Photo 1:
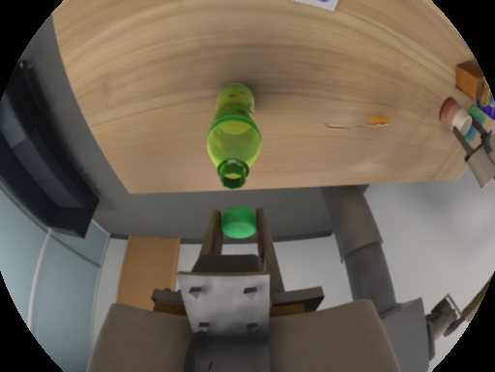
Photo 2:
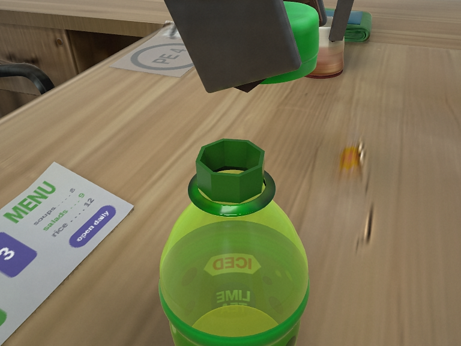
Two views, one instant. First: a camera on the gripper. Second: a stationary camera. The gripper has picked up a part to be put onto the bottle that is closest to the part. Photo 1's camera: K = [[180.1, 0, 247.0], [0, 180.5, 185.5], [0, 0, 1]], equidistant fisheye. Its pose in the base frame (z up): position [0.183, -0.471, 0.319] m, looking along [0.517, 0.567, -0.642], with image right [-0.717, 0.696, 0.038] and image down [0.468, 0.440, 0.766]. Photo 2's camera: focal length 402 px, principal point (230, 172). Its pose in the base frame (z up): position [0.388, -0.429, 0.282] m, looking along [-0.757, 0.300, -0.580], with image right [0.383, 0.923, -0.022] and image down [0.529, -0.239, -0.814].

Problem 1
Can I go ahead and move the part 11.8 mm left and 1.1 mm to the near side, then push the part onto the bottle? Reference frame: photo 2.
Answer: Not yet. Swing the part's back end 3° right, pivoting on its leading end. Then make that move, and guide it straight on.
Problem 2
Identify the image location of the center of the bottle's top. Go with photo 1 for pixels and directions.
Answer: (232, 181)
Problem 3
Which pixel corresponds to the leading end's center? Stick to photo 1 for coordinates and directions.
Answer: (238, 216)
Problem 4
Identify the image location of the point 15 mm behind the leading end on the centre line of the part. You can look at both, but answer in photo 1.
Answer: (238, 230)
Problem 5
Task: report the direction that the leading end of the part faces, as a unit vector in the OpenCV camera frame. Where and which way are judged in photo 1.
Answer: [-0.02, -0.73, 0.69]
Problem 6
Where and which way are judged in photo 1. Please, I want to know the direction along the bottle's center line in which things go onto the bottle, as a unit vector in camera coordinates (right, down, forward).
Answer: [-0.04, -0.77, 0.64]
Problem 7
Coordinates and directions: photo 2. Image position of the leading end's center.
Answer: (267, 65)
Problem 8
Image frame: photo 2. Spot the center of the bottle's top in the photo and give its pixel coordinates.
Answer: (230, 155)
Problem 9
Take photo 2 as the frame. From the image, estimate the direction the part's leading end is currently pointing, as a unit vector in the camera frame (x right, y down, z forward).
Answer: [0.08, 0.82, 0.57]
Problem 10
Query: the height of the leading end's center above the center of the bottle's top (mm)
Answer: 32.1 mm
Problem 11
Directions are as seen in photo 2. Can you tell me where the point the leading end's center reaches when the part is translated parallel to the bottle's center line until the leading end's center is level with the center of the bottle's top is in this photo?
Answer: (264, 154)
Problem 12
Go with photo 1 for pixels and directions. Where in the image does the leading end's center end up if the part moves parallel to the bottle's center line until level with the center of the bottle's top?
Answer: (238, 188)
